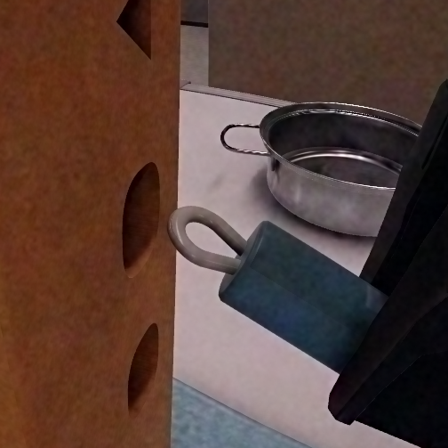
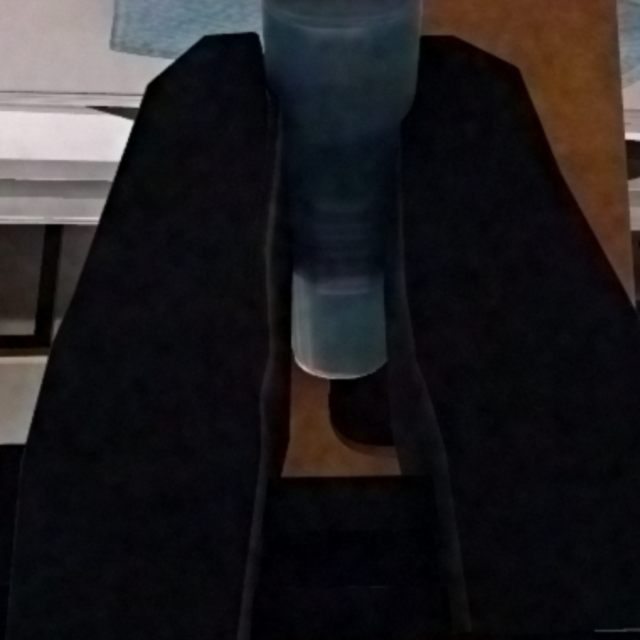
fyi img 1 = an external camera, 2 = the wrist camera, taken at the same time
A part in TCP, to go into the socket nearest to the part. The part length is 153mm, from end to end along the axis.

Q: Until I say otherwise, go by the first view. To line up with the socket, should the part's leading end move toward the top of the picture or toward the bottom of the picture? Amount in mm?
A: 1.2 mm down
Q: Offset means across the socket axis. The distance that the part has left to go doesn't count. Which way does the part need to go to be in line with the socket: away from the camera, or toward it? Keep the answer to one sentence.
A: It needs to go toward the camera.
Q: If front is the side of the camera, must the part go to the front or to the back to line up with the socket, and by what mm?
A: To the front, 6.4 mm.
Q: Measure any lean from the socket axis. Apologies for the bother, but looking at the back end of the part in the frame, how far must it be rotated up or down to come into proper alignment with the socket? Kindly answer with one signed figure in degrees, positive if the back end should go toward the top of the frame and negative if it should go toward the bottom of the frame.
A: +22°
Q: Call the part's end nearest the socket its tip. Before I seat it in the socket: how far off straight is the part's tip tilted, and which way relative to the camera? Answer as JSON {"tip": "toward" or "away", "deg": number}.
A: {"tip": "toward", "deg": 15}
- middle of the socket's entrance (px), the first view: x=142, y=219
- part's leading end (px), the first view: x=169, y=215
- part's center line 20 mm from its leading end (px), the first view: x=277, y=282
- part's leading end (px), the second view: x=341, y=375
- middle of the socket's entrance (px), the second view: x=384, y=393
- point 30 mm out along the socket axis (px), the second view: x=400, y=397
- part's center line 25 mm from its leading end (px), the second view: x=341, y=273
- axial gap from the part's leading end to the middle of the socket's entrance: 2.2 mm
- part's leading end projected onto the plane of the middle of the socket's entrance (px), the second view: x=341, y=375
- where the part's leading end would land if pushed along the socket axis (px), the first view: x=156, y=213
